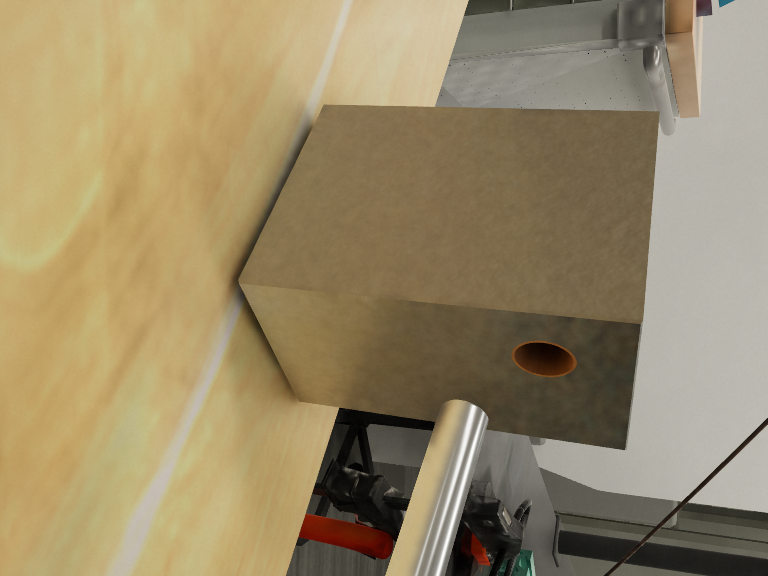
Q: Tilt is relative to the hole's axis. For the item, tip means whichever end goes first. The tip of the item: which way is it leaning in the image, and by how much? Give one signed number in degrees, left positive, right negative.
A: -3.6°
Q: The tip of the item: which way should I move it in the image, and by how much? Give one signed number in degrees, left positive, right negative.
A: 3.6°
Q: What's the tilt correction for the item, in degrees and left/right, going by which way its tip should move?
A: 3.6° left
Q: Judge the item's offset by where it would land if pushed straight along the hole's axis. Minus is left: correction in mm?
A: 11.0 mm
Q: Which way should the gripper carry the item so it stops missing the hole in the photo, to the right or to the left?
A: It should carry it to the right.
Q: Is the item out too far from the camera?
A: No
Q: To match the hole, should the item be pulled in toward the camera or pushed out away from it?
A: Pushed out
